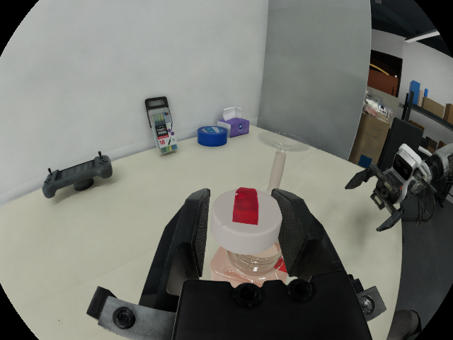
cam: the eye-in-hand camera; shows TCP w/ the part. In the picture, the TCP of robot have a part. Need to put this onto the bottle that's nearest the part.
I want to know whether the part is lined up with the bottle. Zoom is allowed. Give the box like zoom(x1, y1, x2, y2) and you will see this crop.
zoom(170, 130, 350, 310)
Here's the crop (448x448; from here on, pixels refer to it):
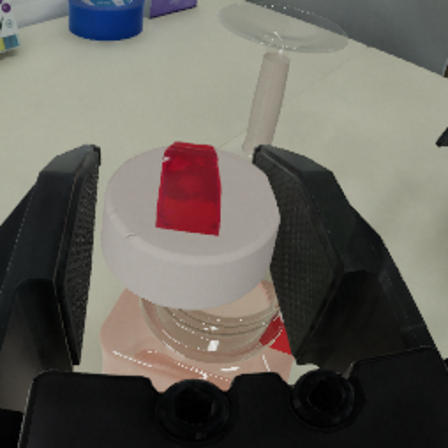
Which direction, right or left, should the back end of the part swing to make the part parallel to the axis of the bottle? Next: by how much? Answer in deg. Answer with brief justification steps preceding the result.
Lower end at x=188, y=239
10 mm back along its center line: x=192, y=208
If it were straight, that would be at x=193, y=208
The difference has a component of 1.3 px left
At about 4.57 px/mm, that's 1.3 / 4.57 = 0.3 mm
Its back end leans asin(0.3 / 10) = 2° that way, so its lower end points right
Answer: 2° right
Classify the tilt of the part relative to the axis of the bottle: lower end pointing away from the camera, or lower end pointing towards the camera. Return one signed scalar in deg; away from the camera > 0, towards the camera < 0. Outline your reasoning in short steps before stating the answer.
If it were straight, the part would be seen about 42° from end-on
It's seen about 43° from end-on
Its back end leans 43 - 42 = 1° away from the camera, so its lower end points towards the camera
Answer: -1
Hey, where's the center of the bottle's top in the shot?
x=226, y=261
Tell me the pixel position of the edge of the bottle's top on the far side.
x=235, y=213
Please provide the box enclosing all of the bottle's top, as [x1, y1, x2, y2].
[155, 212, 295, 321]
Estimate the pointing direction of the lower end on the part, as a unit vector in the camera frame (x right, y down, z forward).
[-0.03, 0.88, 0.48]
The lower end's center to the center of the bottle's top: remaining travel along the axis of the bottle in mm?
7.7 mm
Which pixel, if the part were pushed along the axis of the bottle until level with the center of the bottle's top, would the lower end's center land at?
x=184, y=259
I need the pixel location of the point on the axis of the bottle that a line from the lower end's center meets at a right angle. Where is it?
x=232, y=241
